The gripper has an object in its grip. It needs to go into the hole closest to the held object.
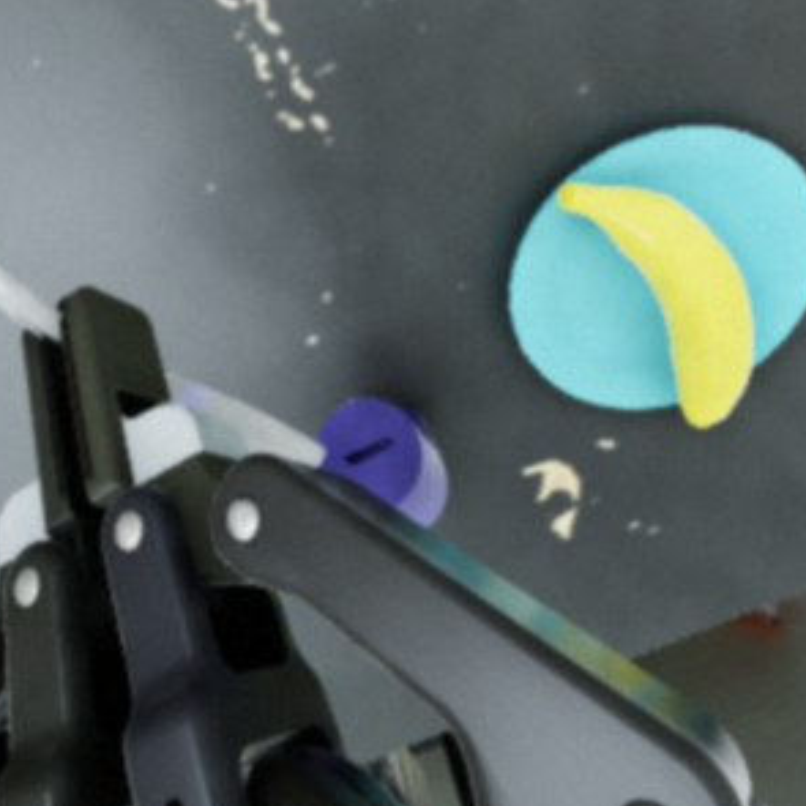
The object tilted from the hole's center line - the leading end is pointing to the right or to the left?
right
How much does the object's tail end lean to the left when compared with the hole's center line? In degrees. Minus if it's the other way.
10
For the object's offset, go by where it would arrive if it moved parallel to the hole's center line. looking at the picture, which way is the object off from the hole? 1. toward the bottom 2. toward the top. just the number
1
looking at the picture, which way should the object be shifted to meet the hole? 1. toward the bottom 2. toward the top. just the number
2
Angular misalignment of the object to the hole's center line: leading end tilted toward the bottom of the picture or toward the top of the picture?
down
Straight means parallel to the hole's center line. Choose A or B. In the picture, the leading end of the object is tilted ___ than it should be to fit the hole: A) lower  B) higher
A
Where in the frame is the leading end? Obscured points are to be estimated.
[309, 467]
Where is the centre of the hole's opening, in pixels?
[366, 452]
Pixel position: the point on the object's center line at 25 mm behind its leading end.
[257, 436]
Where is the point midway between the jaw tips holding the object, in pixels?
[88, 319]
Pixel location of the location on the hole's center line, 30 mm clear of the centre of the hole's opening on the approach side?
[333, 423]
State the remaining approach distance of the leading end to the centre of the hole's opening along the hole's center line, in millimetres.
19.4 mm
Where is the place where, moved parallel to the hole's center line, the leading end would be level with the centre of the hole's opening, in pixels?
[331, 484]
